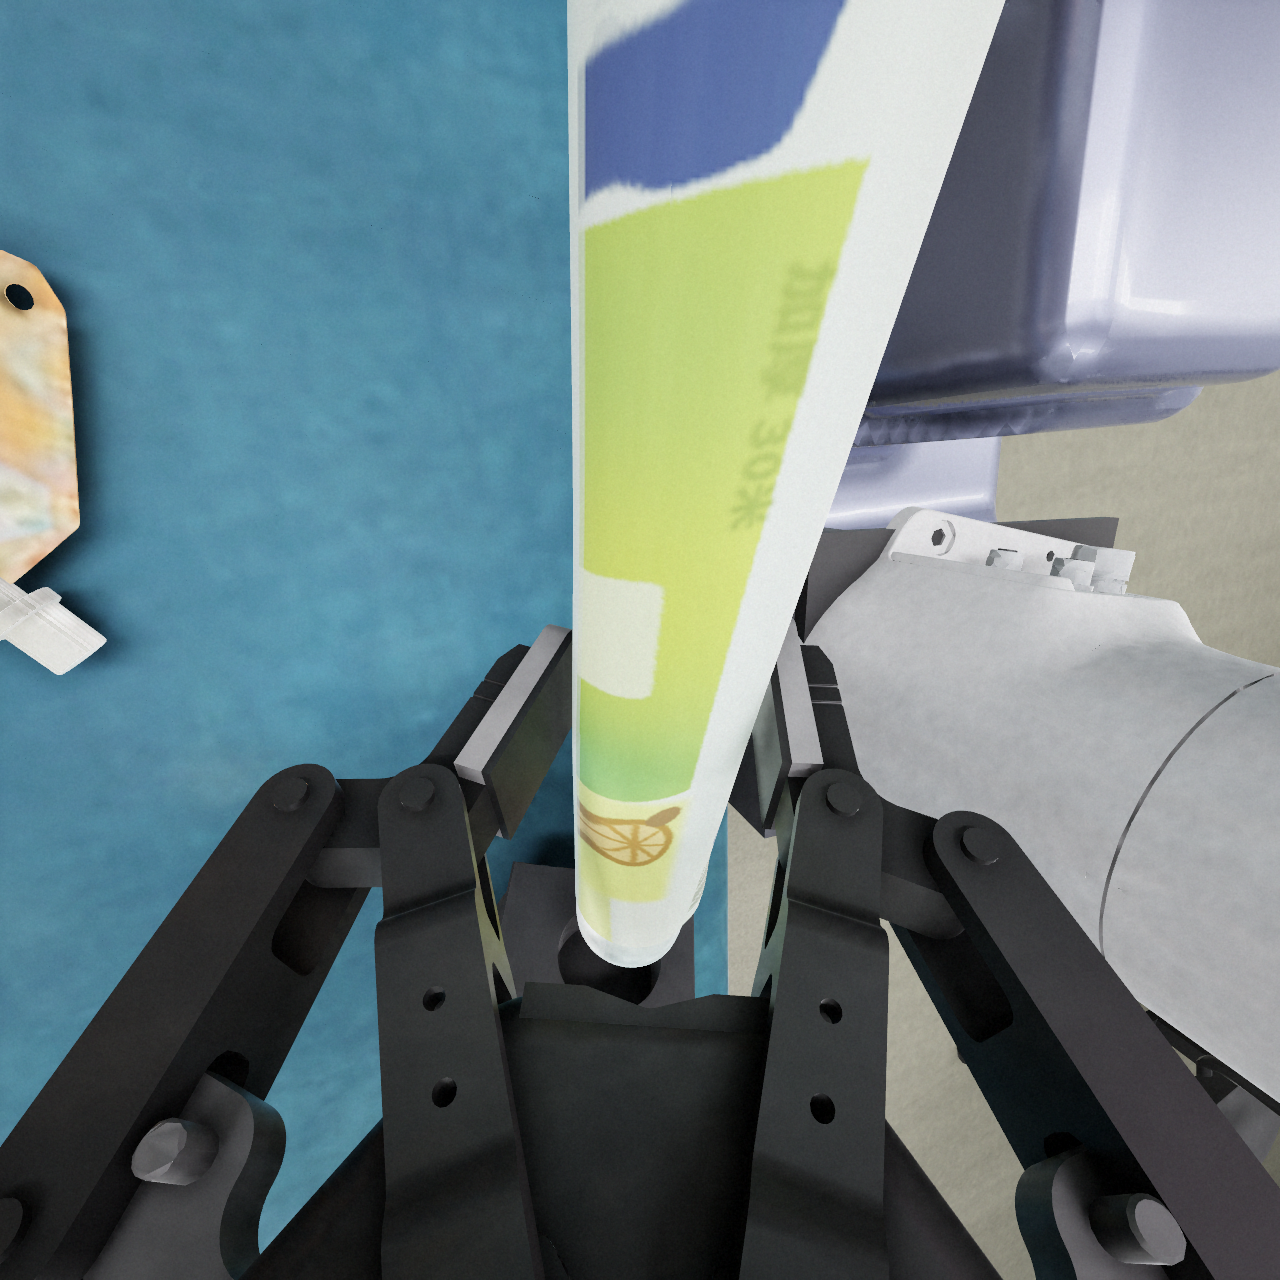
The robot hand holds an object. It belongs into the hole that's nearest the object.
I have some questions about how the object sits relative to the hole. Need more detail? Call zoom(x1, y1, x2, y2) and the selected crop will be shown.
zoom(440, 650, 870, 1080)
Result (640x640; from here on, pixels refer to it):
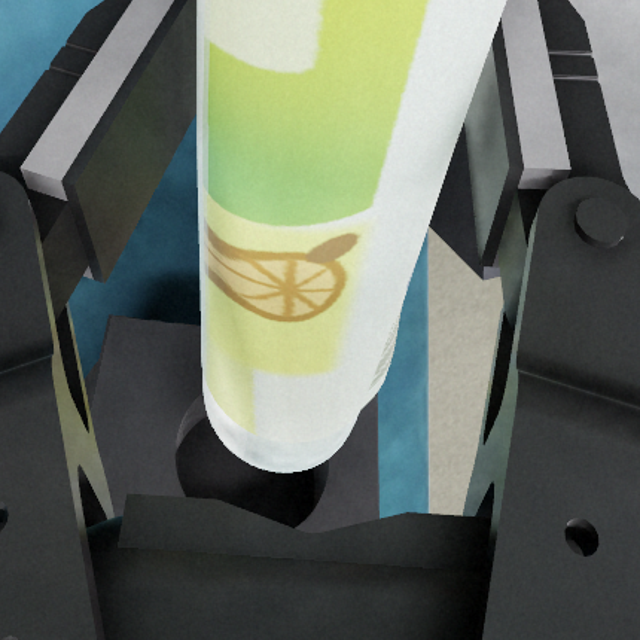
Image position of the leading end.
x=281, y=389
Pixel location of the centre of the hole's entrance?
x=253, y=451
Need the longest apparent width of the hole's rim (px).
167 px
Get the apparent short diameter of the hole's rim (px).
153 px
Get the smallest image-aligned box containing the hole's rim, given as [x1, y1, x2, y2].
[175, 374, 329, 539]
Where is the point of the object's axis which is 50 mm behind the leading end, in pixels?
x=298, y=287
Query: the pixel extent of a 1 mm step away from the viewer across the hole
4.5
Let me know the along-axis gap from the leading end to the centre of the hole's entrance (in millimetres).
19 mm
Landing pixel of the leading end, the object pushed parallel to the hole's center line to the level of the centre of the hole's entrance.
x=270, y=423
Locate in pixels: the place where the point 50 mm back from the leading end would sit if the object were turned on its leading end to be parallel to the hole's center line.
x=320, y=279
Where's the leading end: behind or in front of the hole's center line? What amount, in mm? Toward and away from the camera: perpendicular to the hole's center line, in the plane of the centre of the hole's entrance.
behind, 7 mm
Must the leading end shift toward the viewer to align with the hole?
yes
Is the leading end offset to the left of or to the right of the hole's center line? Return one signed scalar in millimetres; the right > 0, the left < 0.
2
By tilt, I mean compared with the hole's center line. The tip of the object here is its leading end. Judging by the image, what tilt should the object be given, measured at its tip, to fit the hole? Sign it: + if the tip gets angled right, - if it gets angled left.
-4°
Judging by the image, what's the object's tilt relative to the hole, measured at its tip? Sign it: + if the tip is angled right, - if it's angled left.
4°
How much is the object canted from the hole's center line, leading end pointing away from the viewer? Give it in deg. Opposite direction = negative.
4
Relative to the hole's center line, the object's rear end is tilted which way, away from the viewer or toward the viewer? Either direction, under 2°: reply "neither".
toward
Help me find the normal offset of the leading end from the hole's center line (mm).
8 mm
